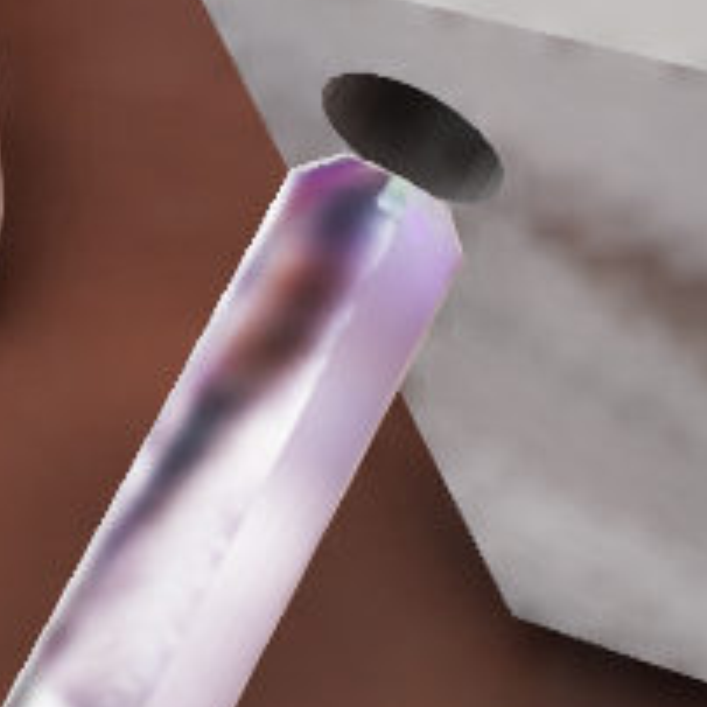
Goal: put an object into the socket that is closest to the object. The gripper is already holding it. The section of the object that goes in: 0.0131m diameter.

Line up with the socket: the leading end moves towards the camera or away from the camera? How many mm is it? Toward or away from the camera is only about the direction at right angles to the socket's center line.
1.7 mm away

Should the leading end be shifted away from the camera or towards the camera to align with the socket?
Away

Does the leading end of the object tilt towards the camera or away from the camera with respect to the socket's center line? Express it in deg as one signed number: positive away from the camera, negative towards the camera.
-20

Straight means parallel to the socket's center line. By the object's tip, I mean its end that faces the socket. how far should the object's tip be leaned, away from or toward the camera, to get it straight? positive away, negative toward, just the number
+20°

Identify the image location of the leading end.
(394, 181)

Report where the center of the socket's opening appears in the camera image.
(412, 138)

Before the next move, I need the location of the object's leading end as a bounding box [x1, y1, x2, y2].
[322, 143, 468, 220]

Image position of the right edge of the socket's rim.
(501, 190)

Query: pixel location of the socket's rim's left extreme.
(323, 86)

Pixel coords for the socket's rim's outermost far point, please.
(389, 177)

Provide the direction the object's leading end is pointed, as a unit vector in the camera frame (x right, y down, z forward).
[0.47, -0.88, 0.03]

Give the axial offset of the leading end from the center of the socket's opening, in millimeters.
4.3

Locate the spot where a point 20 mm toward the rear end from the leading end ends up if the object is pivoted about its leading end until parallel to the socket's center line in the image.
(252, 424)

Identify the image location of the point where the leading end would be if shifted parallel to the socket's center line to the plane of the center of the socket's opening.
(424, 132)
